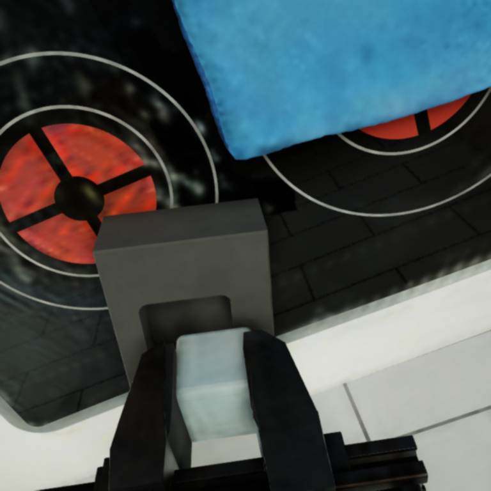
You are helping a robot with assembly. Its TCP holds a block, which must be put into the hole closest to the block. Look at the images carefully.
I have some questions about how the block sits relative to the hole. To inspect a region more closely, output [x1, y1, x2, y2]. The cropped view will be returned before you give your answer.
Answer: [60, 200, 310, 450]
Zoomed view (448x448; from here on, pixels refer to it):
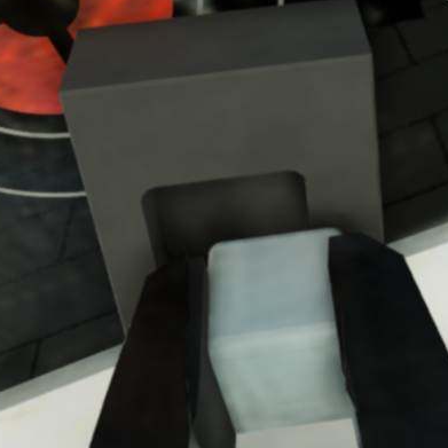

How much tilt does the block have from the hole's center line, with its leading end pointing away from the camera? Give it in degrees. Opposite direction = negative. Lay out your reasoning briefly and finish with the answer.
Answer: Leading end at (283, 275)
20 mm back along its center line: (287, 365)
If it were straight, that would be at (291, 357)
The difference has a component of 7.7 px further from the camera
At about 4.22 px/mm, that's 7.7 / 4.22 = 1.8 mm
Its rear end leans asin(1.8 / 20) = 5° that way, so its leading end points nearer to the camera
Answer: -5

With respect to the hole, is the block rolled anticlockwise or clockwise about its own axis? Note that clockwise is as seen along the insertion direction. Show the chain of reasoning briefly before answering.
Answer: Across its leading end, its midline runs from (219, 284) to (348, 267)
Matched to the hole, that would run from (219, 282) to (348, 268)
So it's rolled about 2° anticlockwise
Answer: Anticlockwise

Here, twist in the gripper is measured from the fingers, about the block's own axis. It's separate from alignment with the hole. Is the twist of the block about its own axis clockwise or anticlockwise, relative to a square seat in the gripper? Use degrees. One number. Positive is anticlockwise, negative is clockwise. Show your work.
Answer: Across its leading end, its midline runs from (219, 284) to (348, 267)
Square in the fingers, that would run from (220, 285) to (347, 265)
So it's rolled about 2° clockwise
Answer: -2

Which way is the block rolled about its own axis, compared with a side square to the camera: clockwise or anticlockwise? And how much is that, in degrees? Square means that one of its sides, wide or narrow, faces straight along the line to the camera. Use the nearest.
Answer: Anticlockwise, 6°

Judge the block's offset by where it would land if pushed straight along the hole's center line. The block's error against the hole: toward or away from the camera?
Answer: Away

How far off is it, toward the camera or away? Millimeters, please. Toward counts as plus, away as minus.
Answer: -4.9 mm

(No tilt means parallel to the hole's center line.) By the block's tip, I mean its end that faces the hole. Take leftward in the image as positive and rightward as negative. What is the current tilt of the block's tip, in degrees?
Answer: -2°

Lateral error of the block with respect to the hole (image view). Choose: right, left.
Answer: Right

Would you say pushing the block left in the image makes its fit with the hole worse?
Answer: No
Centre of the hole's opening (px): (232, 242)
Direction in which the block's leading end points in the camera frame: [-0.08, -0.57, 0.82]
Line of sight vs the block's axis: 48°
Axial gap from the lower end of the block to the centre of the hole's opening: 4.5 mm
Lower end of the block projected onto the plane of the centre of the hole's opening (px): (282, 259)
